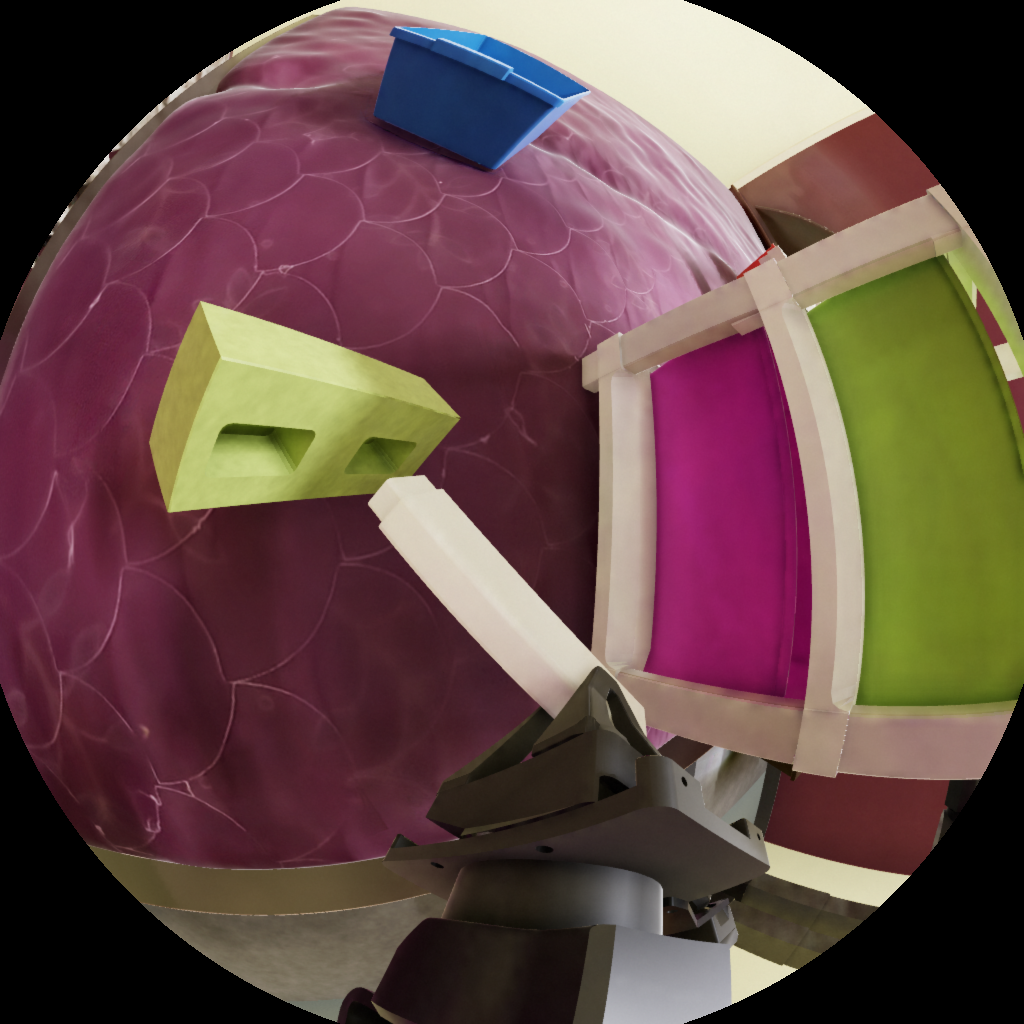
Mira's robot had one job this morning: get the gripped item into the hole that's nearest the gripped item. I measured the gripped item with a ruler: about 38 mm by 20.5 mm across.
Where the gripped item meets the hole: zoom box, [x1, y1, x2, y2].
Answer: [290, 350, 700, 760]
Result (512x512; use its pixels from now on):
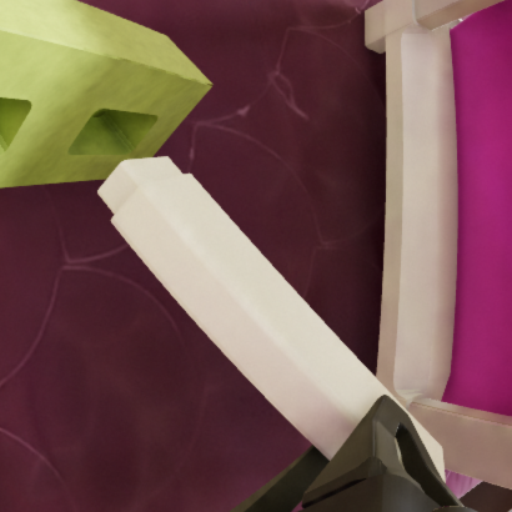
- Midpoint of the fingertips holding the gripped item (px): (369, 421)
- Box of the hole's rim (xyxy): [64, 107, 161, 155]

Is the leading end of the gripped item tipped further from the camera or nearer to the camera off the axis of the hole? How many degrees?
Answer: Nearer, 5 degrees

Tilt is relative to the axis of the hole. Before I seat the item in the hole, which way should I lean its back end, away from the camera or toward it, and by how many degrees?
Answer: Toward the camera, by 5 degrees.

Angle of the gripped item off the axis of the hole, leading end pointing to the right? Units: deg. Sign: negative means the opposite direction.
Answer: -1

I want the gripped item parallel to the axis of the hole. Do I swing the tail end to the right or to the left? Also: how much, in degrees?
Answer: Left, 1 degree

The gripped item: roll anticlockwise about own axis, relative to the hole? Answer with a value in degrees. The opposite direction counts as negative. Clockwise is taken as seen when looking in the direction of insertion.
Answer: -2

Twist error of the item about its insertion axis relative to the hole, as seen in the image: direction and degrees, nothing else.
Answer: clockwise 2°

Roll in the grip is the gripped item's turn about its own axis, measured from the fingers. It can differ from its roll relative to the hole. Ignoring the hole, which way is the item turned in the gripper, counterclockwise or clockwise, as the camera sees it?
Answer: It's turned clockwise in the gripper.
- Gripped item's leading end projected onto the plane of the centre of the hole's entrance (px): (108, 139)

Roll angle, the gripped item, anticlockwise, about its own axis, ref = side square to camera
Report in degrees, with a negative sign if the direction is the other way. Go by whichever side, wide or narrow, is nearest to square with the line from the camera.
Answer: 27
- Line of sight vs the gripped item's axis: 72 degrees

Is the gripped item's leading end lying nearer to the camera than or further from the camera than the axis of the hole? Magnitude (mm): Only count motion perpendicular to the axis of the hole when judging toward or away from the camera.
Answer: 0 mm
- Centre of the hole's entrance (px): (115, 133)
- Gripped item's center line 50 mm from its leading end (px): (225, 279)
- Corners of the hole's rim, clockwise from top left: (97, 107), (161, 115), (130, 154), (64, 155)
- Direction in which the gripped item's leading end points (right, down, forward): [-0.67, -0.74, 0.07]
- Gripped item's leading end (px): (134, 173)
